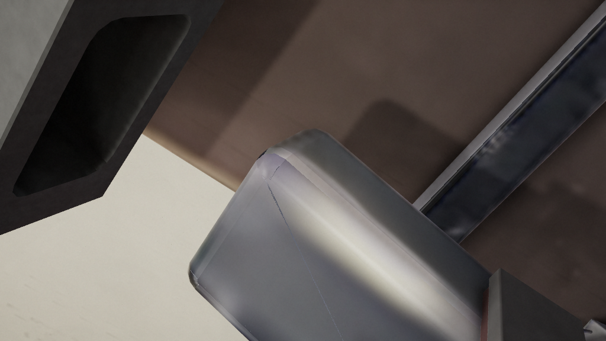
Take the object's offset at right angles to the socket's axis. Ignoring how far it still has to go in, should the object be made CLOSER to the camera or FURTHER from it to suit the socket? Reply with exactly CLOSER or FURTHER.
CLOSER
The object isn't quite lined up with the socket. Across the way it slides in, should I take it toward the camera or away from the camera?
toward
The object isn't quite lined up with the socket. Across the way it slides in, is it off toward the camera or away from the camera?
away
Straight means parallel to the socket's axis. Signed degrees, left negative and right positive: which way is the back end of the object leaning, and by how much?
+3°
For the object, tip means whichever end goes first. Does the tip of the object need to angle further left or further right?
Further right
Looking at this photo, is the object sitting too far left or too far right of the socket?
It's sitting too far right.
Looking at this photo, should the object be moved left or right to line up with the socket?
It should be moved left.
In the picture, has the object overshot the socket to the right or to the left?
It has overshot to the right.
